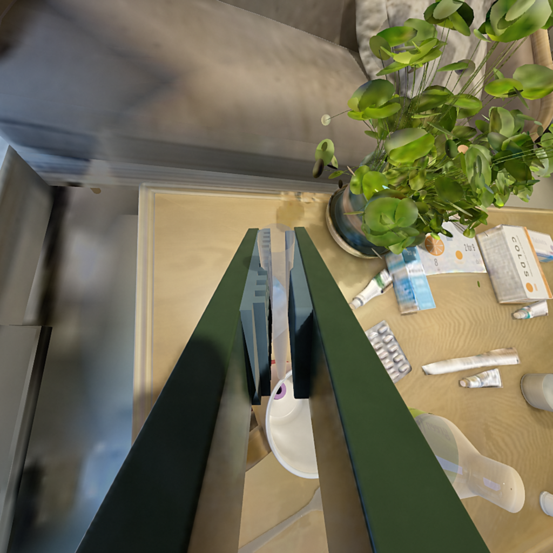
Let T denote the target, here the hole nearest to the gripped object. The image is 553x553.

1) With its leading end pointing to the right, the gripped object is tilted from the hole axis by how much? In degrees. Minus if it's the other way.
+3.9
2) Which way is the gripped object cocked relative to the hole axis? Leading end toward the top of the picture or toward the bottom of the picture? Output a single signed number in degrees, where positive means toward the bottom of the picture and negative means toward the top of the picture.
+1.7
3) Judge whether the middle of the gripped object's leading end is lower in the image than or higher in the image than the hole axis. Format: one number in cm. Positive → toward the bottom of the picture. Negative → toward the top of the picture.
-0.7
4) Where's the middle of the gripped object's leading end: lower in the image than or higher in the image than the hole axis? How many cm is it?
higher, 0.7 cm
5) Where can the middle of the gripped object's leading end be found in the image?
(281, 375)
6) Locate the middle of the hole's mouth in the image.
(277, 389)
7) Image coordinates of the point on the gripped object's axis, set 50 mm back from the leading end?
(281, 365)
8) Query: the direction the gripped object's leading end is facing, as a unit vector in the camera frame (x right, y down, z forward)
[0.02, 0.50, 0.86]
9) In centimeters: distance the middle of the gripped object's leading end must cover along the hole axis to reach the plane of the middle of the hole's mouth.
Hard to tell from nearly end-on: roughly 6.8 to 9.9 cm. A look from the side would help.
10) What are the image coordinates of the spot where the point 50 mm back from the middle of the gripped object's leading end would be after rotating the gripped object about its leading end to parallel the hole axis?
(286, 367)
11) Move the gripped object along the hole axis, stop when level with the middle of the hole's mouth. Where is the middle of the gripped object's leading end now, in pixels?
(277, 382)
